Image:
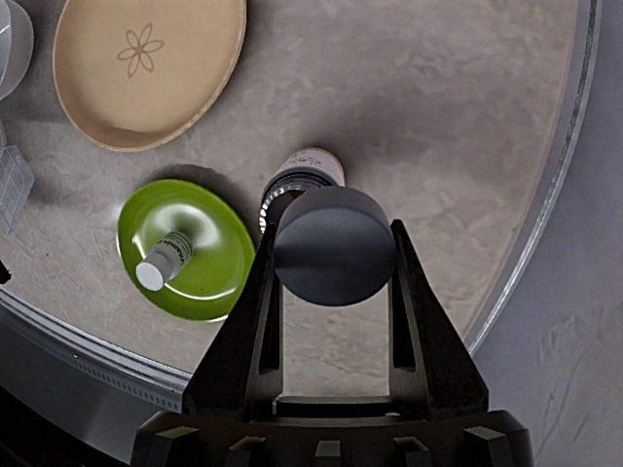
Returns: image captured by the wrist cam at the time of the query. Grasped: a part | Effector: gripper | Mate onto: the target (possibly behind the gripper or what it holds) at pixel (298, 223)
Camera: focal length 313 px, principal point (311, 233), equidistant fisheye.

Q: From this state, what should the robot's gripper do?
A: Tilt the part's rear end 2° left and 8° toward the camera, pivoting on its leading end. Shift the part 18 mm left and 6 mm away from the camera. Then slide it straight on.
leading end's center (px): (334, 238)
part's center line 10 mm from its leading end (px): (334, 251)
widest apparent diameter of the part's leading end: 112 px
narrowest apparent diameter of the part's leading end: 95 px
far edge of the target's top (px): (293, 258)
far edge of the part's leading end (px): (324, 280)
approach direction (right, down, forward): [0.08, -0.40, 0.92]
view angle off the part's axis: 32°
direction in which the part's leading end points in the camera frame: [0.06, -0.52, 0.85]
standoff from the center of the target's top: 25 mm
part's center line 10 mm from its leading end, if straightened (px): (334, 248)
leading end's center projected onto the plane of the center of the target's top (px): (334, 218)
